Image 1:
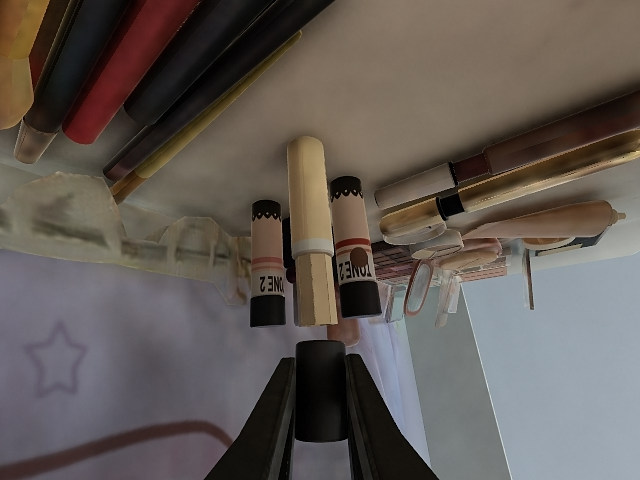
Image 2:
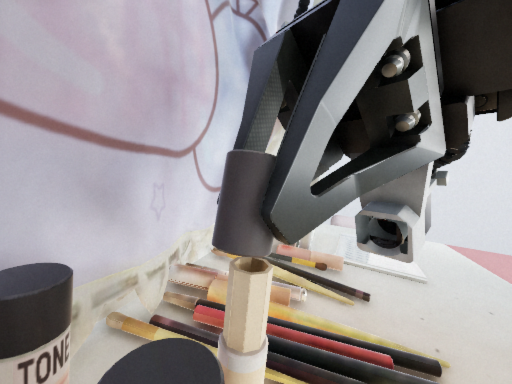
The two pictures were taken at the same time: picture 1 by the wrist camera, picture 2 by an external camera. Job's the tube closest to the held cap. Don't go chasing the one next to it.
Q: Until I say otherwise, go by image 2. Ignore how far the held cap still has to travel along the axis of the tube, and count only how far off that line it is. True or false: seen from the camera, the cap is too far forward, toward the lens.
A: True
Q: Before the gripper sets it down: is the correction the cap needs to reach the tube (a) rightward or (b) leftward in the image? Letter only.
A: a
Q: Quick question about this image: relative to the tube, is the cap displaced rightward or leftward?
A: It's displaced leftward.
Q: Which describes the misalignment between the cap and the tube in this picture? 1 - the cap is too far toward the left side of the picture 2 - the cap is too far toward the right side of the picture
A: 1
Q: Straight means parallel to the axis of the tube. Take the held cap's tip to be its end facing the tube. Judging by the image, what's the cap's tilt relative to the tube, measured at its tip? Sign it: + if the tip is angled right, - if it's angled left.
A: -3°
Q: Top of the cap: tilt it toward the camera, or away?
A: Toward
